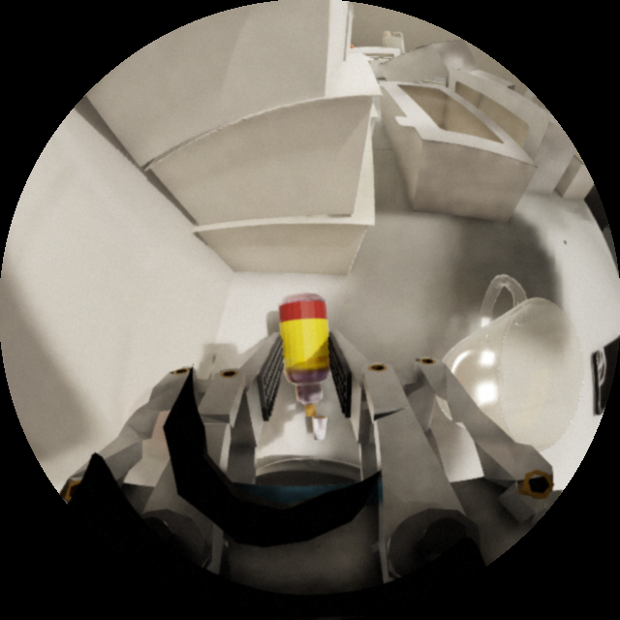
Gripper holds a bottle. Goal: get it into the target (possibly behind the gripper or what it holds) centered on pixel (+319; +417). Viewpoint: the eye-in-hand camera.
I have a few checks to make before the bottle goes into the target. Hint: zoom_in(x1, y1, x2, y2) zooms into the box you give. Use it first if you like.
zoom_in(280, 340, 380, 440)
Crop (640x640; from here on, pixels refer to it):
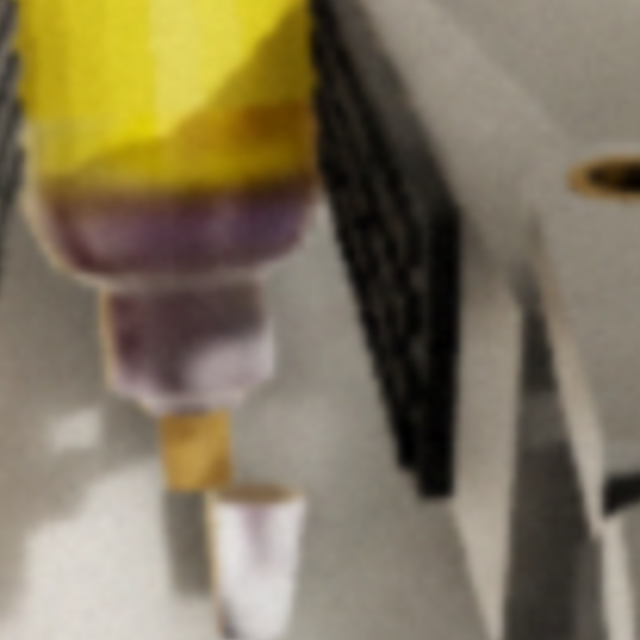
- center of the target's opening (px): (254, 494)
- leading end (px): (199, 479)
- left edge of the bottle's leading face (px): (163, 482)
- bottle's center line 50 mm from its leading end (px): (161, 16)
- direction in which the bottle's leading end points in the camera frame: [0.08, 0.98, -0.18]
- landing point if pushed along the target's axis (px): (198, 501)

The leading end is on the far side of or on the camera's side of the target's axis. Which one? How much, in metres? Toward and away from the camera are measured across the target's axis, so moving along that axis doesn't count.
Hard to tell from this view: somewhere between 0.0130 m to the camera's side and 0.0000 m. I'd look again from closer, or from another side.
